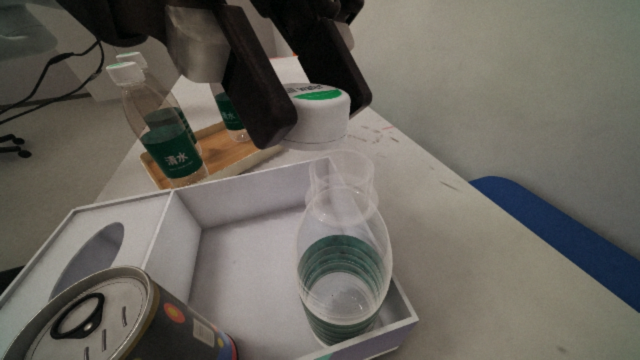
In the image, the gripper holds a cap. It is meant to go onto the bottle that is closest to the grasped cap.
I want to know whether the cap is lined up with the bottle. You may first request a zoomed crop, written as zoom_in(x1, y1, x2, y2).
zoom_in(230, 10, 450, 230)
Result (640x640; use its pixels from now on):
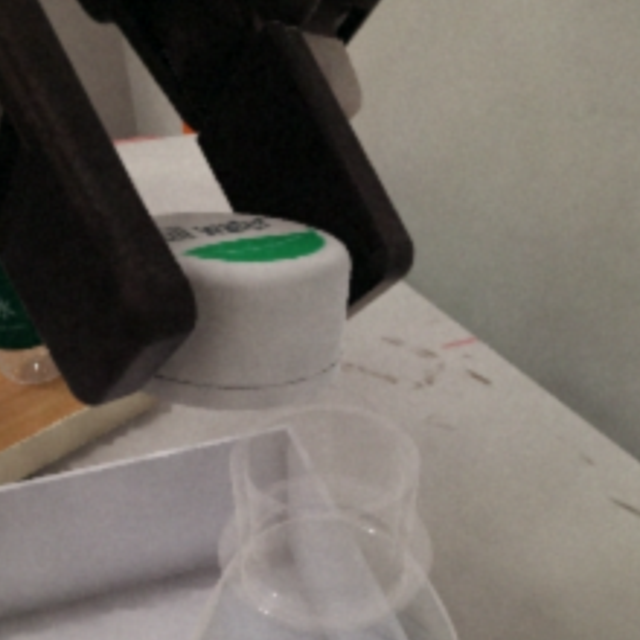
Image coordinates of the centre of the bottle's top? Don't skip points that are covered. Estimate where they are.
(324,454)
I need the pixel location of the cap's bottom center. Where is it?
(225,357)
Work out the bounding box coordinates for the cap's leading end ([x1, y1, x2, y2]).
[108, 317, 339, 411]
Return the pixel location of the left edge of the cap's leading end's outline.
(109,350)
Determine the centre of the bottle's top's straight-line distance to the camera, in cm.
8.3 cm
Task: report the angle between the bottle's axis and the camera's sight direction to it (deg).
52°
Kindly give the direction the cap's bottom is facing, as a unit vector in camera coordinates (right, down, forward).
[-0.07, 0.81, 0.58]
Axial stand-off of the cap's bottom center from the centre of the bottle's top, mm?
8.2 mm
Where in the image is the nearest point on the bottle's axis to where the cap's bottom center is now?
(324,402)
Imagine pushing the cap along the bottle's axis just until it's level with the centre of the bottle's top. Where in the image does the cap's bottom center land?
(231,406)
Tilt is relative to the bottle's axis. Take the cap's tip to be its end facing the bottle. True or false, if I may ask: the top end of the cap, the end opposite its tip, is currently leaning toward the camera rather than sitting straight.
False
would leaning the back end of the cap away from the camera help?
no
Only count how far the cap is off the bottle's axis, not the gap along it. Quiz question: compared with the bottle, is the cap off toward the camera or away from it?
Away from it
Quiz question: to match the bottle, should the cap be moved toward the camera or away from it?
Toward it
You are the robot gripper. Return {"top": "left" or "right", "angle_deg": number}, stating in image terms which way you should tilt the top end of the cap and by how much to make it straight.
{"top": "left", "angle_deg": 8}
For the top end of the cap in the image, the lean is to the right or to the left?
right
